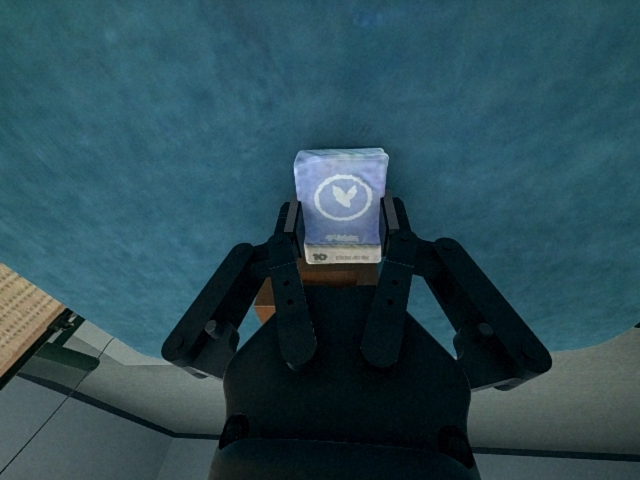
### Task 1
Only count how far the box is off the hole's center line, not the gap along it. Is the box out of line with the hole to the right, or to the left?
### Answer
right
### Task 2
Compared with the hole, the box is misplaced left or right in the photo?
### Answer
Right
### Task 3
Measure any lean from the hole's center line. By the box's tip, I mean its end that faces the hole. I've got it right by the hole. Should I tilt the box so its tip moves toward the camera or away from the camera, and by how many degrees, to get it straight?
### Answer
Tip away from the camera, 7°
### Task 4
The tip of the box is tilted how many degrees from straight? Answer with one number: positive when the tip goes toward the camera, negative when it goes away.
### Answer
+7°
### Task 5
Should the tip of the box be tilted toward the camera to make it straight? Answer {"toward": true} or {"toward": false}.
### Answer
{"toward": false}
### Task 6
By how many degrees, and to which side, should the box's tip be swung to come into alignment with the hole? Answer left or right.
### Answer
2 degrees, right
